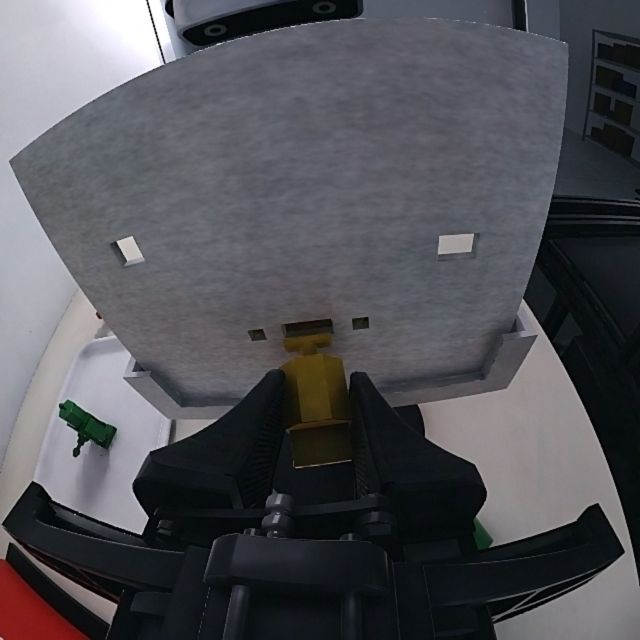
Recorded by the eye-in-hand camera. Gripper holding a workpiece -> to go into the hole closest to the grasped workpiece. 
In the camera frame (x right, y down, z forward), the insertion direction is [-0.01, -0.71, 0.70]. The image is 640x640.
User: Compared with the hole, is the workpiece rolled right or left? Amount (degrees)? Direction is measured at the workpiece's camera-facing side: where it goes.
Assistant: right, 4°
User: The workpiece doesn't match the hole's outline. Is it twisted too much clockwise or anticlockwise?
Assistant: clockwise
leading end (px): (307, 337)
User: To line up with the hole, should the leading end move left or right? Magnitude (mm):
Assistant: 0.0 mm
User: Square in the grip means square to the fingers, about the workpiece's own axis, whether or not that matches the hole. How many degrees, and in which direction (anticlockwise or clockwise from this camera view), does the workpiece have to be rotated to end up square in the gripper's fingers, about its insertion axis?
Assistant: 4°, clockwise
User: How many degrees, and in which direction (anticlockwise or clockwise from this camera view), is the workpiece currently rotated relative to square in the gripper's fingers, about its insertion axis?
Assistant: 4°, anticlockwise
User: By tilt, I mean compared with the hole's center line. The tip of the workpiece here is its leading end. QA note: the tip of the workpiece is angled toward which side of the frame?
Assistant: Left
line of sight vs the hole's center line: 47°
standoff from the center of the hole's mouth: 4.7 mm
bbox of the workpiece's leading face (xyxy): [282, 330, 331, 344]
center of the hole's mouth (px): (307, 329)
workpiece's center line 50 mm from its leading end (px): (323, 457)
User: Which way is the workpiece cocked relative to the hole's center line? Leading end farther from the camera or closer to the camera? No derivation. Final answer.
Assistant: closer
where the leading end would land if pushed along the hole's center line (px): (307, 329)
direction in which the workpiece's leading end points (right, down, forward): [-0.13, -0.85, 0.51]
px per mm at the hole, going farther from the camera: 1.6
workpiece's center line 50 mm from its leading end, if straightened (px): (305, 450)
